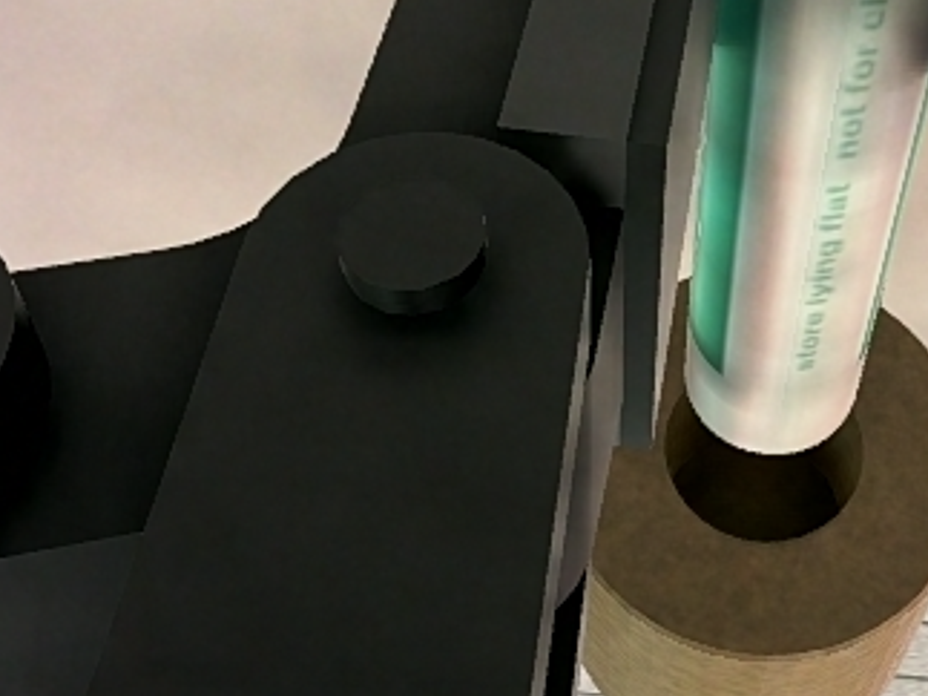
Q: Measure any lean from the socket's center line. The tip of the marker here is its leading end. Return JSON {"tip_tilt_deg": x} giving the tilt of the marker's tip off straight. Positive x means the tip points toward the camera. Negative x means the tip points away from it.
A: {"tip_tilt_deg": 2}

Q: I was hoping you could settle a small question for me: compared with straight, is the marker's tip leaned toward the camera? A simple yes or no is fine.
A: Yes

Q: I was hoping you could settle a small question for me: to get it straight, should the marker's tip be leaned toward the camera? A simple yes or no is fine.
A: No
